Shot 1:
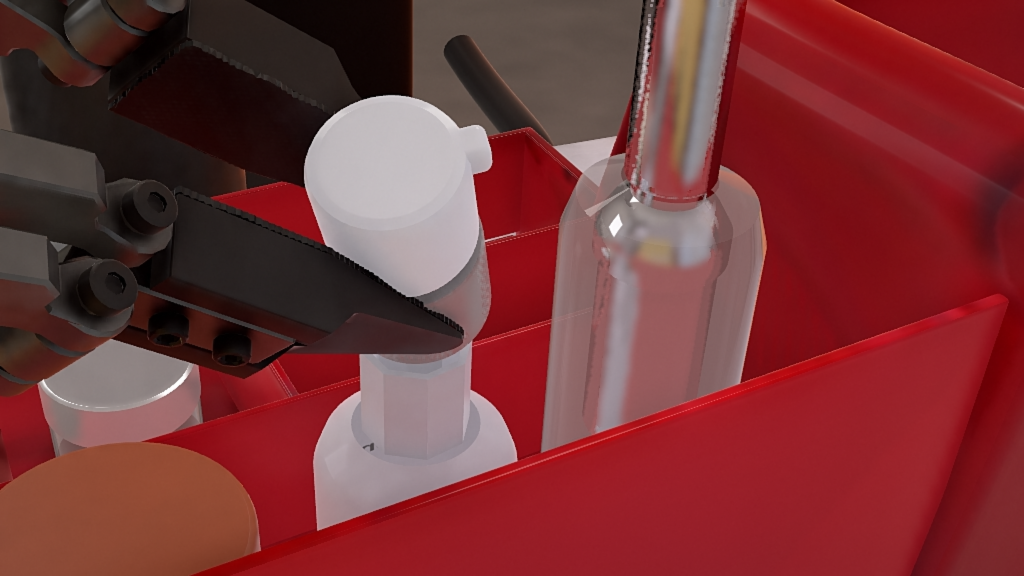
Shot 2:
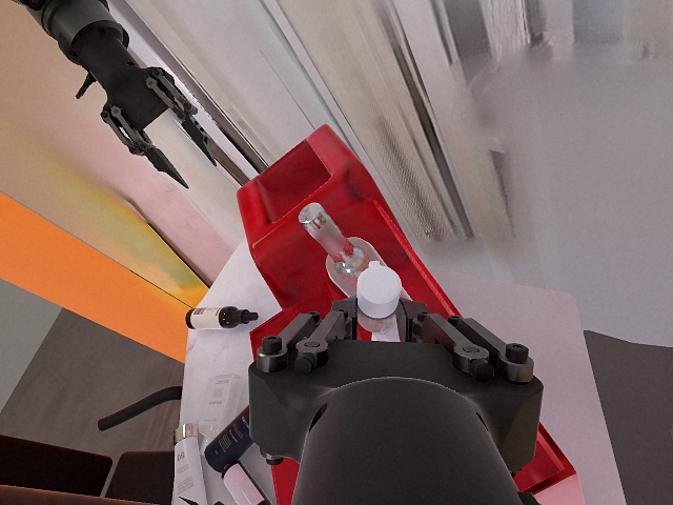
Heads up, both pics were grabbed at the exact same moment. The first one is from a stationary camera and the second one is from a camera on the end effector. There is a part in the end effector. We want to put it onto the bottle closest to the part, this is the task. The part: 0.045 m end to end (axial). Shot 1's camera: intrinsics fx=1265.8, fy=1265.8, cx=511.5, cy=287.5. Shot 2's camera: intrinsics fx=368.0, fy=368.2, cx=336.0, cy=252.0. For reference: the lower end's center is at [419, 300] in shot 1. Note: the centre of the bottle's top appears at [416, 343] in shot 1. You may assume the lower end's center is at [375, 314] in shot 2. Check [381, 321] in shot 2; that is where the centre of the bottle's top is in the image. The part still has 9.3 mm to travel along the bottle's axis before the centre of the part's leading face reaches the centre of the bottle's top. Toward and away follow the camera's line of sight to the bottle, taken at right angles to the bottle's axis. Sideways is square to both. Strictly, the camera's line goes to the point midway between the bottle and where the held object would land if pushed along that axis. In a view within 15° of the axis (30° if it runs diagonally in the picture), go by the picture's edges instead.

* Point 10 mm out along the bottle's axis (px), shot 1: [416, 298]
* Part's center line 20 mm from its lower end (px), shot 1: [406, 244]
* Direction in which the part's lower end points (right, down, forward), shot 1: [0.04, 0.46, 0.89]
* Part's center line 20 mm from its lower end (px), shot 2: [377, 301]
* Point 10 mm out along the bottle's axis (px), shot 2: [375, 314]
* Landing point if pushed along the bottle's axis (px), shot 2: [381, 320]
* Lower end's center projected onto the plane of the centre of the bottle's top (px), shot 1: [419, 342]

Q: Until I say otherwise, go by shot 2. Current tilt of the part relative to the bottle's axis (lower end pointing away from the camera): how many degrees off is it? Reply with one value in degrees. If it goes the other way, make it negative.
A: +23

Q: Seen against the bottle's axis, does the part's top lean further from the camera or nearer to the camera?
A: Nearer

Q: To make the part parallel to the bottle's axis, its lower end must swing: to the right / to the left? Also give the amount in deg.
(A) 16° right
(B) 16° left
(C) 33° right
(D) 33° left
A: A

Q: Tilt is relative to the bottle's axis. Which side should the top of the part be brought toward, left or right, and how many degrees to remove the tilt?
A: Left, 16°

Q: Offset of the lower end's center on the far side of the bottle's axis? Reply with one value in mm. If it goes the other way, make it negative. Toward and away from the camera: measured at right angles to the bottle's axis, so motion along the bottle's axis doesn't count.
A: +1
